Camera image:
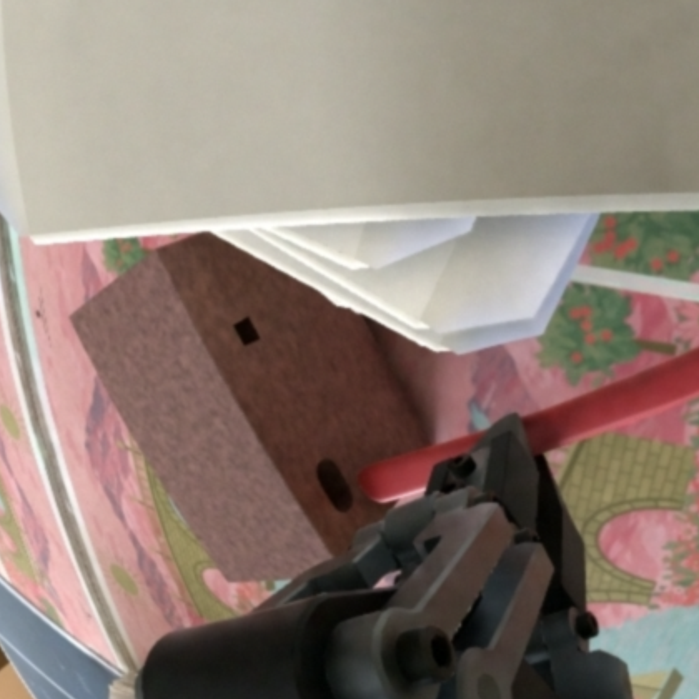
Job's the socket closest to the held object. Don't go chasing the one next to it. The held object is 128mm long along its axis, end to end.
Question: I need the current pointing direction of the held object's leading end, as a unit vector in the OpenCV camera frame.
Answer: [-0.75, 0.42, 0.51]
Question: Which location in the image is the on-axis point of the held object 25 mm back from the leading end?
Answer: (418, 471)
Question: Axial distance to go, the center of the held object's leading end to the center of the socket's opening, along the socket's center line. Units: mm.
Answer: 4.1 mm
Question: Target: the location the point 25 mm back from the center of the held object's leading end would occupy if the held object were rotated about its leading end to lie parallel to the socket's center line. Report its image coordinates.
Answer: (423, 474)
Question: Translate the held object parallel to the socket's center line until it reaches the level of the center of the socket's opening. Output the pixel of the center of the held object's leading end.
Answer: (354, 489)
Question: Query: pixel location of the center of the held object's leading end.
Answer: (363, 487)
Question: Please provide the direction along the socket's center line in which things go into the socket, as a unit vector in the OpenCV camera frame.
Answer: [-0.82, 0.36, 0.45]
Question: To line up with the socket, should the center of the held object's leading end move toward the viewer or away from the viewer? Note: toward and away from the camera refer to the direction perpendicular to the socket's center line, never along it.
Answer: Toward
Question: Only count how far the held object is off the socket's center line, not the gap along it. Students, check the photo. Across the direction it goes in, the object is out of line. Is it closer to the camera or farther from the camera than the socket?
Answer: Farther
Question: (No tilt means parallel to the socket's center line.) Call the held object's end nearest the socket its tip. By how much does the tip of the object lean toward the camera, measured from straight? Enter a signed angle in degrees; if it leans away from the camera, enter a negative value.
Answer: -5°
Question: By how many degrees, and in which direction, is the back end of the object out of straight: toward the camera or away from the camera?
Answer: 5°, toward the camera
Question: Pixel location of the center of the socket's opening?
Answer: (335, 485)
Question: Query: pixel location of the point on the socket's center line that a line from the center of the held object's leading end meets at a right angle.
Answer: (344, 483)
